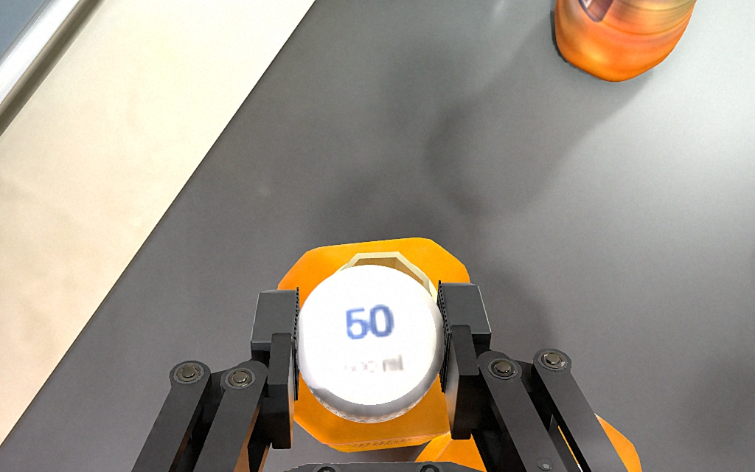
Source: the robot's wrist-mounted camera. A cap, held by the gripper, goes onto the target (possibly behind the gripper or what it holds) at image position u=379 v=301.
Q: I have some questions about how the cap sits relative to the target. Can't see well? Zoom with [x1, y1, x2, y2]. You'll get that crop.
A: [180, 110, 540, 470]
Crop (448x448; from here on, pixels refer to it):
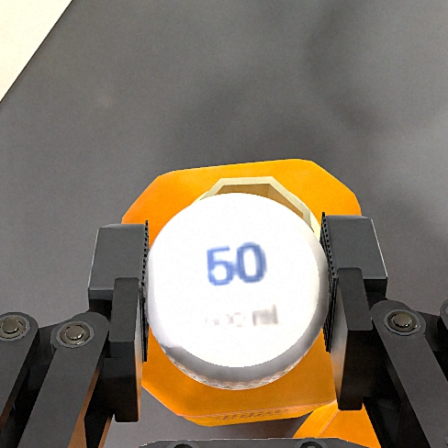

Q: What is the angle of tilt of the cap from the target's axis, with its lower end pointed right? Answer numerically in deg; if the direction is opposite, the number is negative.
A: -1

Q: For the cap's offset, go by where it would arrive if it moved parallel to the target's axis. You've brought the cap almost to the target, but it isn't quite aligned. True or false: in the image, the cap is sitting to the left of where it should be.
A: True

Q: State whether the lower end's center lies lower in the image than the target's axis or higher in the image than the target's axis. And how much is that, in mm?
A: Lower, 13.1 mm

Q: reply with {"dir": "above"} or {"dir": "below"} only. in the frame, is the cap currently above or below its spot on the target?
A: {"dir": "below"}

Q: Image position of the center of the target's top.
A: x=248, y=238

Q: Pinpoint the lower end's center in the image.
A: x=235, y=301

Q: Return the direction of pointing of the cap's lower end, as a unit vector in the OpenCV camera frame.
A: [-0.02, 0.29, 0.96]

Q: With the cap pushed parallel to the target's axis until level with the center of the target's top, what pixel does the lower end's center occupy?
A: x=235, y=305
